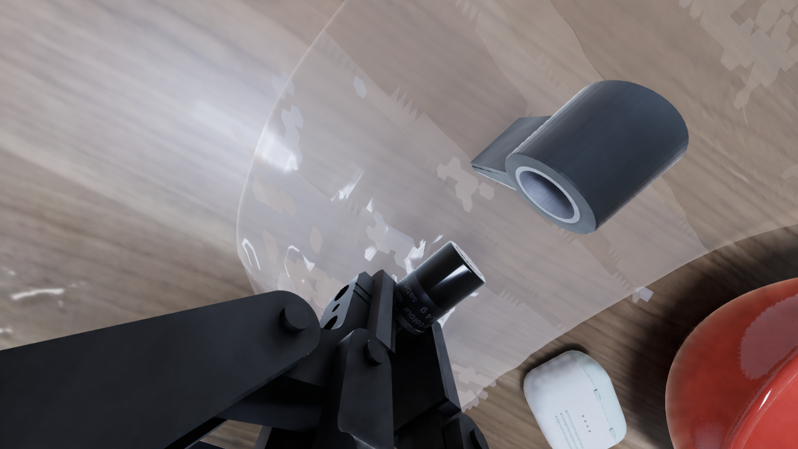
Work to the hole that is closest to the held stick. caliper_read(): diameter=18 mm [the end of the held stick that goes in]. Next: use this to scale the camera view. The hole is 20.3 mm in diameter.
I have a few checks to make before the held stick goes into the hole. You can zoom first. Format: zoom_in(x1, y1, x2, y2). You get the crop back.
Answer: zoom_in(320, 100, 610, 390)
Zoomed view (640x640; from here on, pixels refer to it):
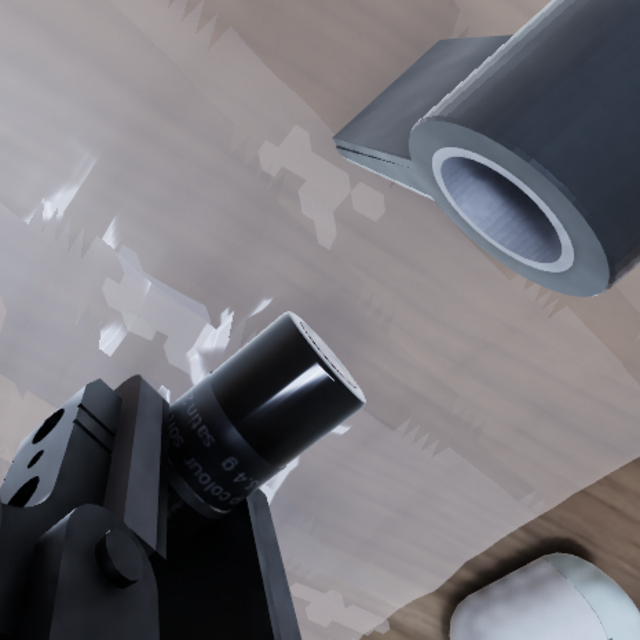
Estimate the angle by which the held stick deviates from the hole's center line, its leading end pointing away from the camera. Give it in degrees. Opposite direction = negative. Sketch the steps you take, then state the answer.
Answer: Leading end at [329, 353]
30 mm back along its center line: [184, 468]
If it were straight, that would be at [183, 481]
The difference has a component of 6.6 px away from the camera
At about 1.76 px/mm, that's 6.6 / 1.76 = 3.8 mm
Its tail end leans asin(3.8 / 30) = 7° that way, so its leading end points towards the camera
=> -7
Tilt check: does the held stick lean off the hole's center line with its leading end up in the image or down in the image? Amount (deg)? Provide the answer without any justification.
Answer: 3 deg down
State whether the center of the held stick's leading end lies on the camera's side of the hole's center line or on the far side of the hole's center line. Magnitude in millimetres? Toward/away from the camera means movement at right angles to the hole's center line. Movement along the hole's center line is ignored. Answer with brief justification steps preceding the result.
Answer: Leading end at [329, 353], hole at [496, 210]
Gap along the axis ≈ 31.0 mm
Pushed straight in, it lands at [487, 215]
Its miss has a component of 10.0 px away from the camera
Scale that way ≈ 2.68 px/mm
Offset = 10.0 / 2.68 = 3.7 mm
=> 3.7 mm to the far side
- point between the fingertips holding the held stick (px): [157, 490]
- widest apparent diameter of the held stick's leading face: 123 px
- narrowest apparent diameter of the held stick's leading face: 11 px
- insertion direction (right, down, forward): [0.74, -0.67, -0.07]
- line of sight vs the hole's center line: 69 deg
